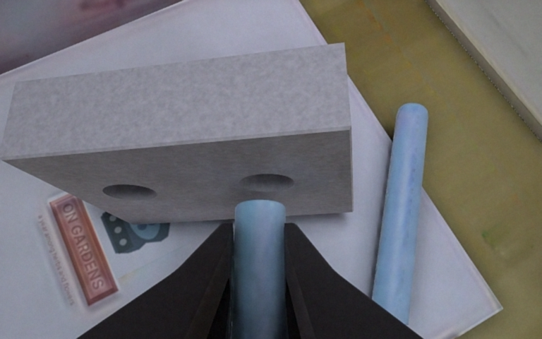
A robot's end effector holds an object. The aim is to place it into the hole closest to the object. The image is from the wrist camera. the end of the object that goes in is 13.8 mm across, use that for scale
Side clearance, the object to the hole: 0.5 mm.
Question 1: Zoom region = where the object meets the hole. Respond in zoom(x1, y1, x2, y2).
zoom(150, 119, 370, 339)
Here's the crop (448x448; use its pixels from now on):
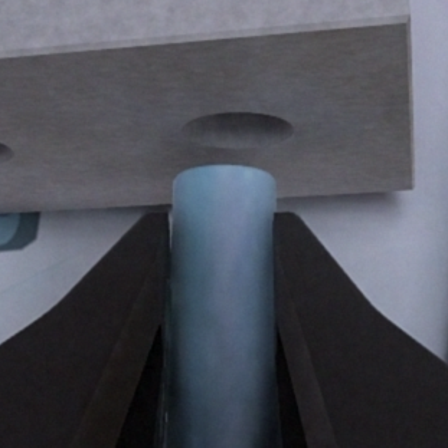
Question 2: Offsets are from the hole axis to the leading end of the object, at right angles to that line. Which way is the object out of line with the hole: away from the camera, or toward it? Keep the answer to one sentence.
It is out of line away from the camera.
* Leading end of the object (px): (224, 179)
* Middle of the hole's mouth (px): (237, 131)
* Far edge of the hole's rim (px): (237, 148)
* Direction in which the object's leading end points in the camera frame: [0.00, -0.93, 0.36]
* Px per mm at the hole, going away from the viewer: 2.4
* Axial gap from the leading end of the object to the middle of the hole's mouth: 5.3 mm
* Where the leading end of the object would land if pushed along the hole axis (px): (224, 141)
